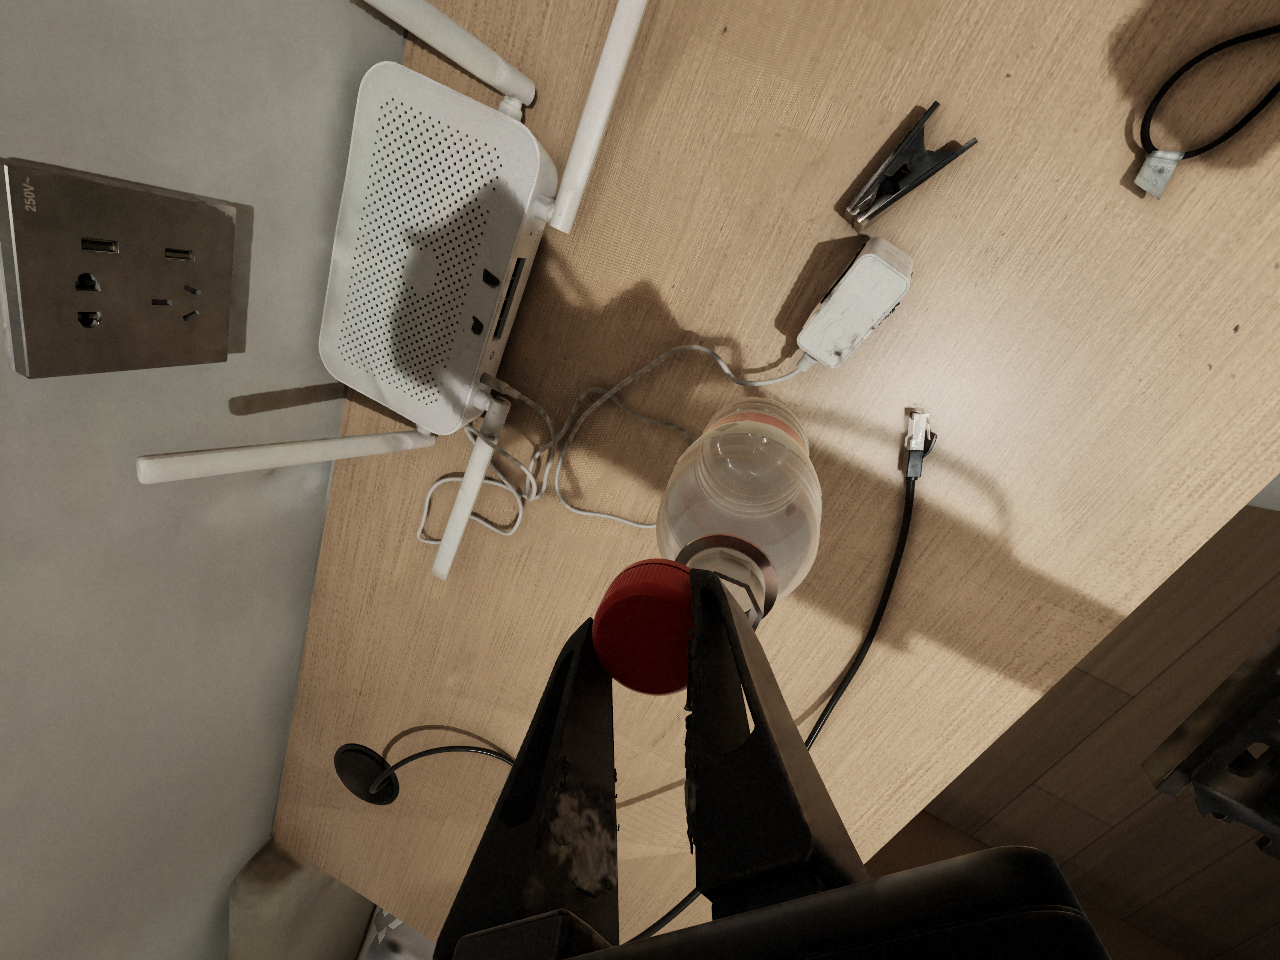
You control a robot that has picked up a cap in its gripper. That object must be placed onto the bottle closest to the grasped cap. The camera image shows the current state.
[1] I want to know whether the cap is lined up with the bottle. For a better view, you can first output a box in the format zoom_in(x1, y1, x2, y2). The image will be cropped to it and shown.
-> zoom_in(530, 460, 850, 780)
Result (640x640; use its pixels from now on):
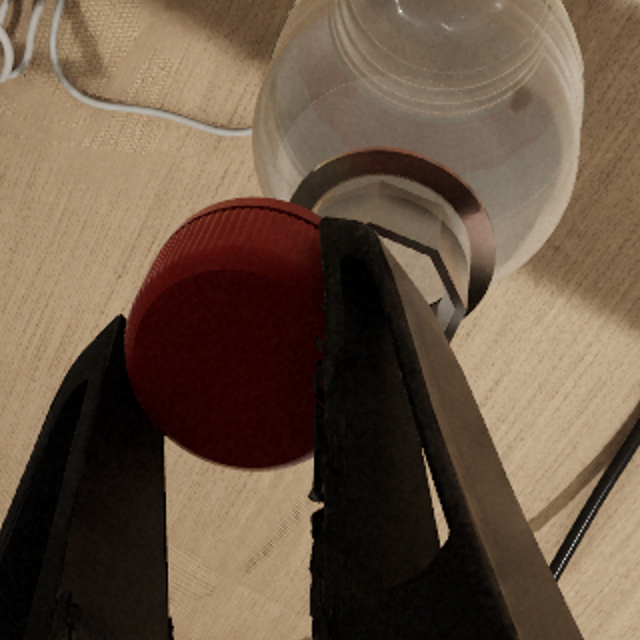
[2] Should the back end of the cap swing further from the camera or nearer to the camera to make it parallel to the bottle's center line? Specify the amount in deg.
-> 6° further
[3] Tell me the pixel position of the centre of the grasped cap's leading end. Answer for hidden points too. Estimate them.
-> (262, 303)
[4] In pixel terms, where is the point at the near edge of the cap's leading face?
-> (292, 202)
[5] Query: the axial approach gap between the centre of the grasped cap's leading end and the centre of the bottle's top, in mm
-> 10.2
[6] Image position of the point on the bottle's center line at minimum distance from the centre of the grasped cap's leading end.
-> (363, 345)
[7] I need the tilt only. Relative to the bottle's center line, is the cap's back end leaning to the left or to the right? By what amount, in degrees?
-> 2° right
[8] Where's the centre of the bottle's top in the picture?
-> (373, 303)
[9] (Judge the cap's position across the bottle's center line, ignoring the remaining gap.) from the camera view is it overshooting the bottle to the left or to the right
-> to the left
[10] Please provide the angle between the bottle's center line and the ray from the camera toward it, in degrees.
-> 34
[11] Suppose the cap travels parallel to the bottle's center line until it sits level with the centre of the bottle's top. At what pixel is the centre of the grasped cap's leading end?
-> (278, 264)
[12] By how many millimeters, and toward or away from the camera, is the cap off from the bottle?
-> 0.8 mm toward the camera.
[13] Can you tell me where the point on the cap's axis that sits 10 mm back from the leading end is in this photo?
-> (248, 341)
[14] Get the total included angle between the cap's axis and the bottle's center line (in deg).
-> 6
